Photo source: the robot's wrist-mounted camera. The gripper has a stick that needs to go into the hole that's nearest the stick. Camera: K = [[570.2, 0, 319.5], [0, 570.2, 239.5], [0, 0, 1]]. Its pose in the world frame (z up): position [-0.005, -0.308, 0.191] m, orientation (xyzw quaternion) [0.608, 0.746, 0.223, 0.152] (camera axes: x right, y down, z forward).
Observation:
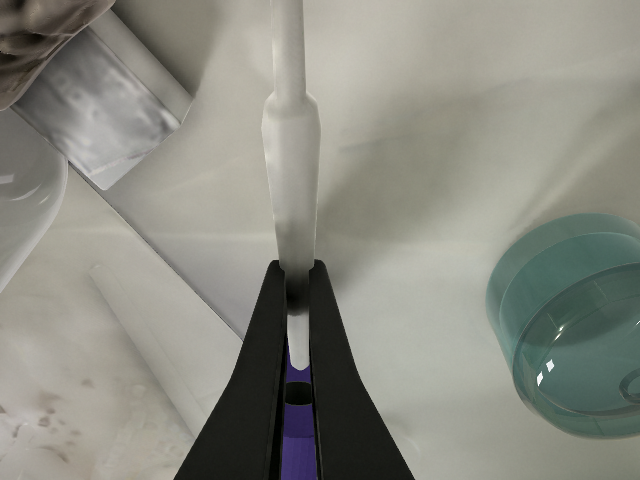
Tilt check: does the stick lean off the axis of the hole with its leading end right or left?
Right
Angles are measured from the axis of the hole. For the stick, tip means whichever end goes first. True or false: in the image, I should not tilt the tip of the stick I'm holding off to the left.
False
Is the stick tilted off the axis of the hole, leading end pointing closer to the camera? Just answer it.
No
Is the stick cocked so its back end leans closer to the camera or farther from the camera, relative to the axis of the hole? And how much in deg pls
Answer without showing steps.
21 deg closer
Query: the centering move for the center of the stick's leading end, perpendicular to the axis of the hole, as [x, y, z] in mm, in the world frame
[0.0, 0.1, -1.8]
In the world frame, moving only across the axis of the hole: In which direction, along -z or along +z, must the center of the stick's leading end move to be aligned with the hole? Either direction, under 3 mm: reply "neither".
neither
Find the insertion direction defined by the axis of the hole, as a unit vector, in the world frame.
[0.99, 0.14, 0.00]
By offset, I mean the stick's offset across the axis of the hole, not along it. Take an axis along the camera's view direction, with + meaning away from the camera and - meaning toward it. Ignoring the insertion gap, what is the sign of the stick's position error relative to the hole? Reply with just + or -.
-
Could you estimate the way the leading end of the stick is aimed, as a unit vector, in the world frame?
[0.91, 0.21, -0.35]
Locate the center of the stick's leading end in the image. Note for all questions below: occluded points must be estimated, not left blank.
[300, 366]
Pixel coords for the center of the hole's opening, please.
[298, 393]
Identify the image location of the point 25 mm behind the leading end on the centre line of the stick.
[299, 323]
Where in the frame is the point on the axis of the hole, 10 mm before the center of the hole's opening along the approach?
[300, 368]
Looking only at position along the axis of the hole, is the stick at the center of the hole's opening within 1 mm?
No
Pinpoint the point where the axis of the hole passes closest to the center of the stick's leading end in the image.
[300, 362]
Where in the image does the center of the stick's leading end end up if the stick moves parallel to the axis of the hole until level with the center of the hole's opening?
[298, 397]
